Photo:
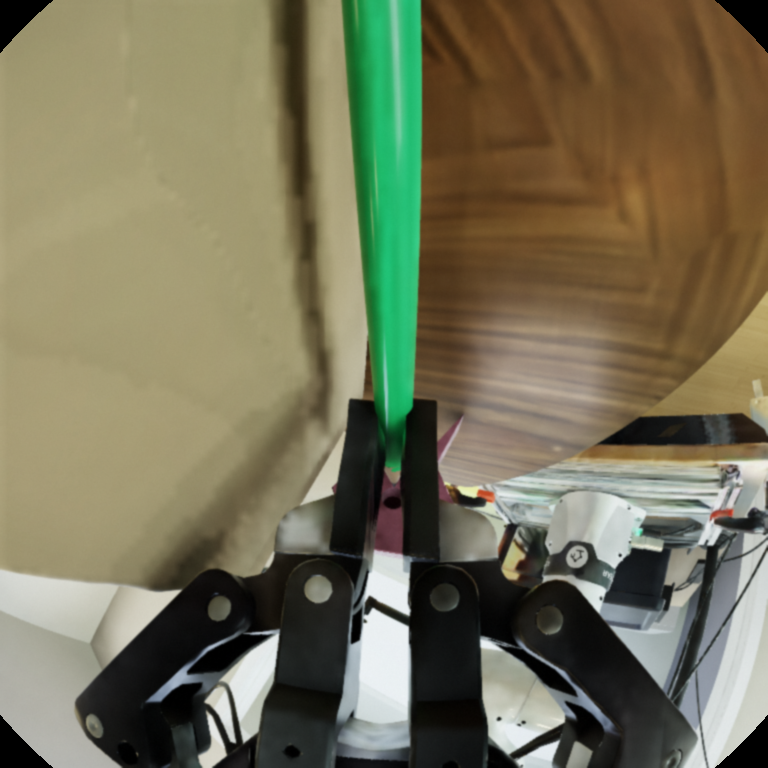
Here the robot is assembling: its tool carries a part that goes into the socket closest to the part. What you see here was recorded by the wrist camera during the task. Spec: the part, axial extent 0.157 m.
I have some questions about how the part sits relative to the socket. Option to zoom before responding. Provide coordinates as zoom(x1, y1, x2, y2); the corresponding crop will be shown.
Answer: zoom(350, 430, 450, 530)
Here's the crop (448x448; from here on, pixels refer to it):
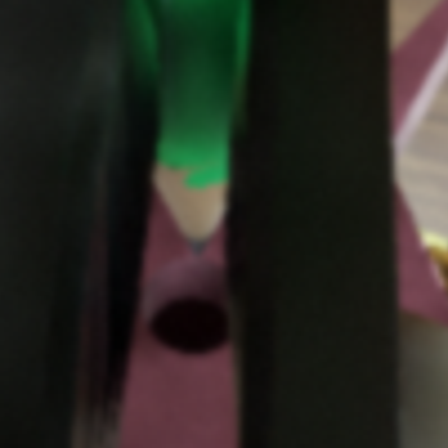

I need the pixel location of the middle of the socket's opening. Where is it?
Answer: (192, 305)

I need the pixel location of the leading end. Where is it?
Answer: (198, 254)

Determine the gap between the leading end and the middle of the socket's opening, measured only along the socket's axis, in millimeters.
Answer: 8.6

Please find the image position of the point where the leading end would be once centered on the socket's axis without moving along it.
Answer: (193, 276)

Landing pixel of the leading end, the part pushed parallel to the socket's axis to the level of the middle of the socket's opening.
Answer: (197, 284)

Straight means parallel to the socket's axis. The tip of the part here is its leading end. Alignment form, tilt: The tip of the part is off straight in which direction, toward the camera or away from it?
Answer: The tip is off straight by 5° toward the camera.

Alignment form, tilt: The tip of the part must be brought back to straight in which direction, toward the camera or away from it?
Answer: The tip must be brought back 5° away from the camera.

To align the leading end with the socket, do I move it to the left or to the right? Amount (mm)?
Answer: 0.4 mm left

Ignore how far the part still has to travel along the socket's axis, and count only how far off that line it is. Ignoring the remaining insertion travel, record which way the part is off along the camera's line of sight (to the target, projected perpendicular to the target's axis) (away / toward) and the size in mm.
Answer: Away, 1.8 mm

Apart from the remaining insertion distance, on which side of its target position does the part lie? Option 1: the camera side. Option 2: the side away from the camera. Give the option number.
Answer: 2

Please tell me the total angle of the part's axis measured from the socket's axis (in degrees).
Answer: 5
